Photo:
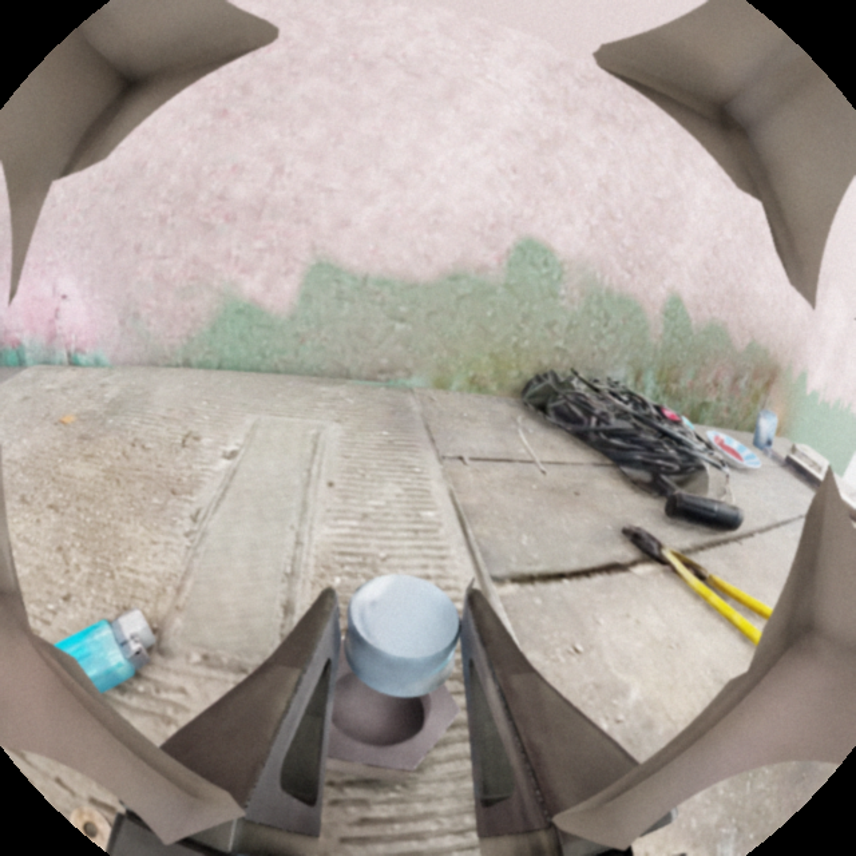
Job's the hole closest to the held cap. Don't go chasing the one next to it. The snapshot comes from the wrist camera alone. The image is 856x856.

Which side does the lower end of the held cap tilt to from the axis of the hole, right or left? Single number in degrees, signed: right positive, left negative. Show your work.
Lower end at [399, 649]
20 mm back along its center line: [409, 613]
If it were straight, that would be at [408, 614]
The difference has a component of 1.0 px right
At about 3.76 px/mm, that's 1.0 / 3.76 = 0.3 mm
Its tail end leans asin(0.3 / 20) = 1° that way, so its lower end points left
Final answer: -1
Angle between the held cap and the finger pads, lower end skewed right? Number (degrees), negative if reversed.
-8
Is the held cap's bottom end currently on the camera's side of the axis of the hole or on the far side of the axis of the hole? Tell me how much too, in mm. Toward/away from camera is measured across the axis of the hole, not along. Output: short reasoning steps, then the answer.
Lower end at [399, 649], hole at [376, 698]
Gap along the axis ≈ 19.4 mm
Pushed straight in, it lands at [392, 675]
Its miss has a component of 25.9 px away from the camera
Scale that way ≈ 2.51 px/mm
Offset = 25.9 / 2.51 = 10.3 mm
Final answer: Far side, 10.3 mm
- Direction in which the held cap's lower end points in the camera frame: [-0.19, 0.90, 0.40]
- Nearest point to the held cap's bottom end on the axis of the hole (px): [381, 675]
